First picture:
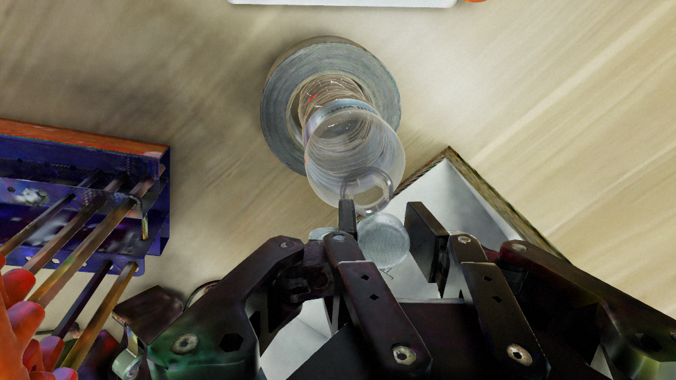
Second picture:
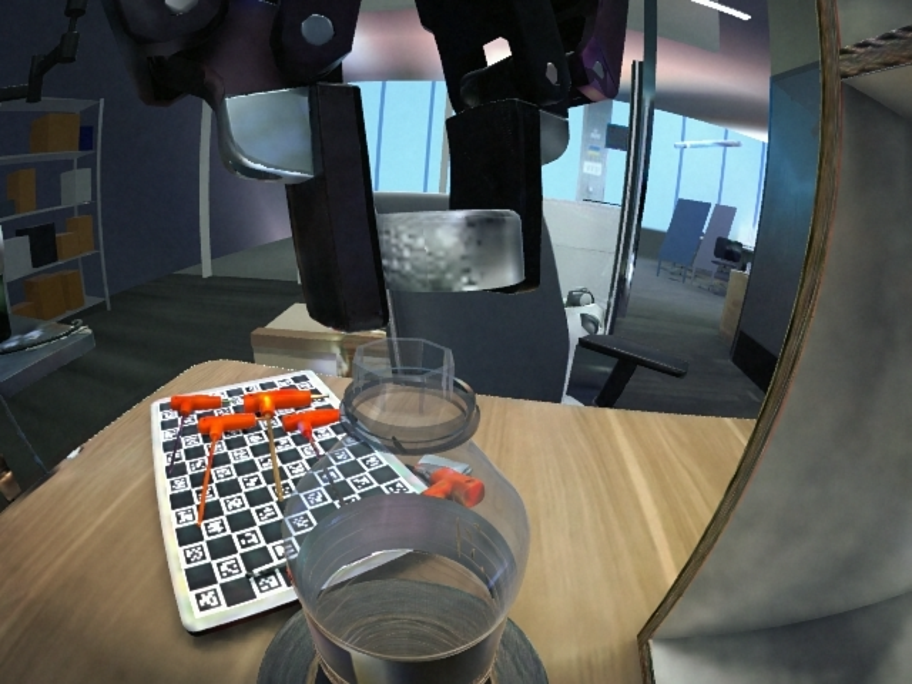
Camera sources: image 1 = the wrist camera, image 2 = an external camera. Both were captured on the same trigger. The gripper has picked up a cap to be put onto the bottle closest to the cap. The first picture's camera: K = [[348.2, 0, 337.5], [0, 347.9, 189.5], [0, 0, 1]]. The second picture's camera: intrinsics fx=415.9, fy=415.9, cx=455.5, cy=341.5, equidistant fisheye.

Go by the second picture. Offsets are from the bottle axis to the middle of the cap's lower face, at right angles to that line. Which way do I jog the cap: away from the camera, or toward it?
away
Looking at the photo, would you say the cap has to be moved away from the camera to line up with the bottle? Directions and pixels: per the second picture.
Yes
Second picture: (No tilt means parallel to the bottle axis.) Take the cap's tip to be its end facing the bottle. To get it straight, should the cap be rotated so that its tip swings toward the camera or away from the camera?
Away from the camera
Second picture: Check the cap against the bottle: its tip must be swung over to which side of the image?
Left
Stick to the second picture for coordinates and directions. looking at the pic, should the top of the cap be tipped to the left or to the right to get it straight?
right
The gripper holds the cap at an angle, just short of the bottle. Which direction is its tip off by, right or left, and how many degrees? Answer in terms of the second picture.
Right, 6.0 degrees
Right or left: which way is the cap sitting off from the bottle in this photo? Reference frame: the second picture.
right
